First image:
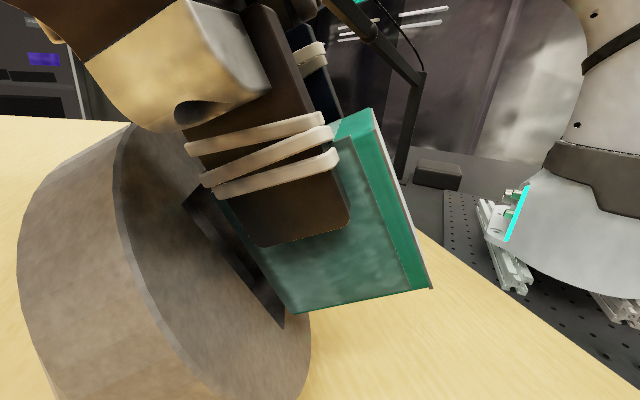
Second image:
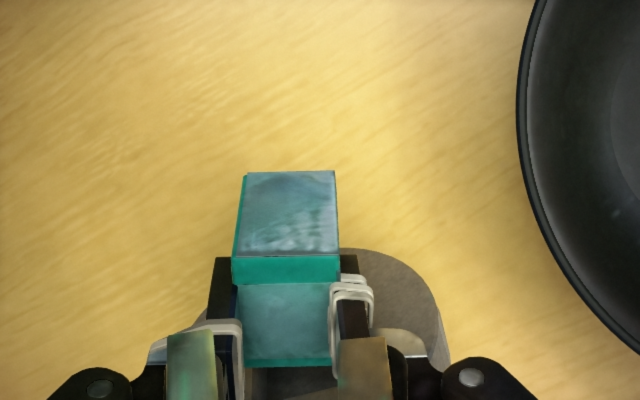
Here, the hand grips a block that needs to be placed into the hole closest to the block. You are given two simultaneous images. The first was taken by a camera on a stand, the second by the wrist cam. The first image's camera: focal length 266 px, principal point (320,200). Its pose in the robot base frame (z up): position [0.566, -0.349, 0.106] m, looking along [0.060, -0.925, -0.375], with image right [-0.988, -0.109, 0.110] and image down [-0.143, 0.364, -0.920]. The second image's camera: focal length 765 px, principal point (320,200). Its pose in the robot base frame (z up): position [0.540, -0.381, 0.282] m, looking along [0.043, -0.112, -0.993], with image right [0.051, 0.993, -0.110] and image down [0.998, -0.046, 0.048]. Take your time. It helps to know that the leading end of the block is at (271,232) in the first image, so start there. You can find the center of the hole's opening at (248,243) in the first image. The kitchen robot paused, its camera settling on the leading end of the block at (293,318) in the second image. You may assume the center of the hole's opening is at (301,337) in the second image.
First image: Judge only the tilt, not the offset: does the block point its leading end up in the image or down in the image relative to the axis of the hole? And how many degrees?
8° up
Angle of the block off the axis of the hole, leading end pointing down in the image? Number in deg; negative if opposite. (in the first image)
-8
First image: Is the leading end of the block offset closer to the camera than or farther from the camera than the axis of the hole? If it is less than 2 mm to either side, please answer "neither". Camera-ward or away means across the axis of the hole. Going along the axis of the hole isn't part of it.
neither
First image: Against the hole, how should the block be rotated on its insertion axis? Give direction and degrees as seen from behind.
Anticlockwise 2°
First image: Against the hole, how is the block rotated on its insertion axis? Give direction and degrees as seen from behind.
Clockwise 2°
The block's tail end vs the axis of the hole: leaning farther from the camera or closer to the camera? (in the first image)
Closer
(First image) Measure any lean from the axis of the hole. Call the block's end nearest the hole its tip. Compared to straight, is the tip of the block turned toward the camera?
No
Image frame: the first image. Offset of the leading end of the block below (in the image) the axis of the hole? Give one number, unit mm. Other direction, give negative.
0.2
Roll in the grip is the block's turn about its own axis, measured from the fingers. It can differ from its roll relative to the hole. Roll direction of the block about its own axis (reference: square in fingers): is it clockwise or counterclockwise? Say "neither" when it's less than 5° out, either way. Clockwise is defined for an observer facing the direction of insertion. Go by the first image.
neither
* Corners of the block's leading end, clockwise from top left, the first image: (209,193), (253,155), (309,255), (292,317)
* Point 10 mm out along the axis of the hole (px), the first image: (278,228)
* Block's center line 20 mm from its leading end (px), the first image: (336,211)
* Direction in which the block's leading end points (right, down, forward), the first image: [-0.90, 0.31, 0.31]
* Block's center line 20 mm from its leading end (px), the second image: (290,263)
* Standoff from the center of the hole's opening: 7.7 mm
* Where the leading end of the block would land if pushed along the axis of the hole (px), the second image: (301,337)
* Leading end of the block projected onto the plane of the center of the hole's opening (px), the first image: (248,243)
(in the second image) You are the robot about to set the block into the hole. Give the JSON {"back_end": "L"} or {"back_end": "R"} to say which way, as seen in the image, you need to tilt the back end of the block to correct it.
{"back_end": "L"}
